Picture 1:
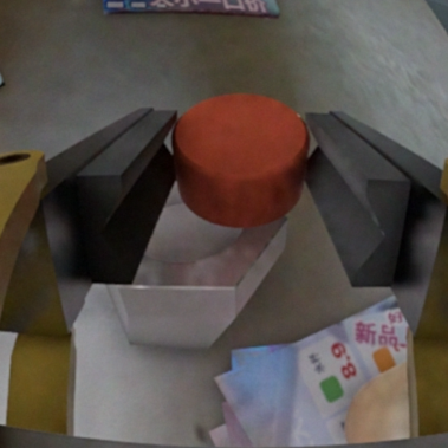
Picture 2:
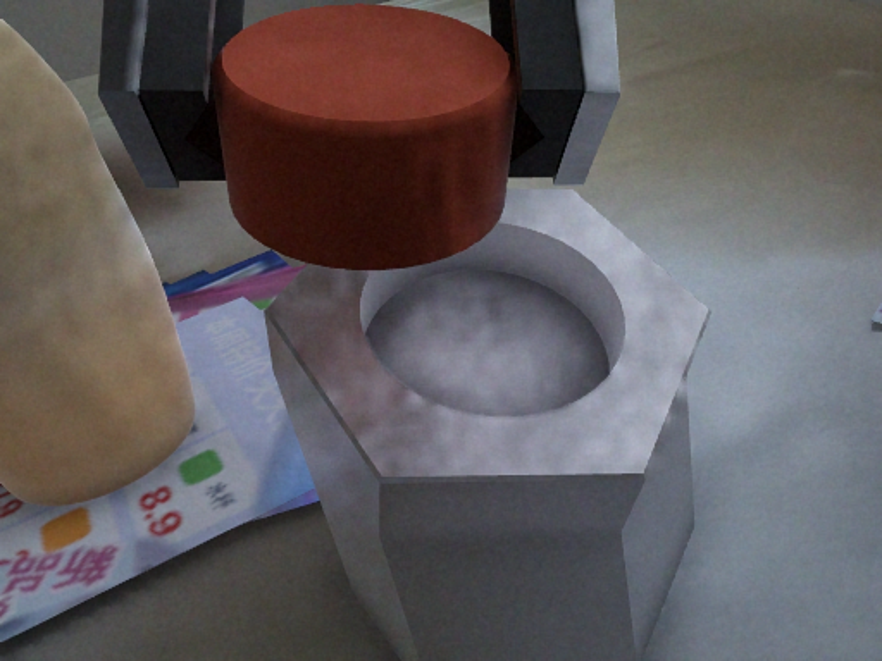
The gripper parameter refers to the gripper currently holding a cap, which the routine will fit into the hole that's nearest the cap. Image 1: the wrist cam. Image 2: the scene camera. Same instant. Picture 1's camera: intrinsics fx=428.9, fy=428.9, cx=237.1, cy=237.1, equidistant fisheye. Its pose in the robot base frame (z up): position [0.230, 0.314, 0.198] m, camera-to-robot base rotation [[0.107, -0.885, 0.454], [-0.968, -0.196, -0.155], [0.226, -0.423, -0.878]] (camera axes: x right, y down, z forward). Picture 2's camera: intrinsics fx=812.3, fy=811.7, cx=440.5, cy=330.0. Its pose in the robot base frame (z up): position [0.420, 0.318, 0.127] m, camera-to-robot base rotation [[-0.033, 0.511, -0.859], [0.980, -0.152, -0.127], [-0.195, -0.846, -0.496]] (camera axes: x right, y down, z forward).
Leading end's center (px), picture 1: (240, 179)
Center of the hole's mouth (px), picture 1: (184, 217)
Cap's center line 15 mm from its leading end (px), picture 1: (240, 142)
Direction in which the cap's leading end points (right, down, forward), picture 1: [0.00, 0.61, 0.79]
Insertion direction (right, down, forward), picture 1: [0.00, 0.70, 0.71]
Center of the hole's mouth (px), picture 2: (492, 308)
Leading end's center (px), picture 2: (369, 188)
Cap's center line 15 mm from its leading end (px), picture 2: (368, 91)
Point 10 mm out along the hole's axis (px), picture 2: (499, 264)
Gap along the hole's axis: 21 mm
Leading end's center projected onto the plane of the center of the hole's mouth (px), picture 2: (370, 288)
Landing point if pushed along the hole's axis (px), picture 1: (240, 226)
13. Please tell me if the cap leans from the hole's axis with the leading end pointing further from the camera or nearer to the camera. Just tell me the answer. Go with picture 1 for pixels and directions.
Further
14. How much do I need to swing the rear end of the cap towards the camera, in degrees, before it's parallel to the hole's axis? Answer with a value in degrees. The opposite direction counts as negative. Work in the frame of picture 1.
-7
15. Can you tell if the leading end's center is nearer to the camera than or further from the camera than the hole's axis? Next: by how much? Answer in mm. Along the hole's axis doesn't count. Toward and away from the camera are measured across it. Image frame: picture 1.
7 mm nearer
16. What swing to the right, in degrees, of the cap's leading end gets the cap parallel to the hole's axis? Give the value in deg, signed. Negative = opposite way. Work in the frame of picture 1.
-1
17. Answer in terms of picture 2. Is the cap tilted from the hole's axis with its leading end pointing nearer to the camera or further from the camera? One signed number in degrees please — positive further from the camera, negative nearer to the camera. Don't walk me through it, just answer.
-7
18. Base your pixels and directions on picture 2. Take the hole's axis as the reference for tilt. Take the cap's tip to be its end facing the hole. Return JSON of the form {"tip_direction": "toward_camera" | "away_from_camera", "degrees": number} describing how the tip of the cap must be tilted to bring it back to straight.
{"tip_direction": "away_from_camera", "degrees": 7}
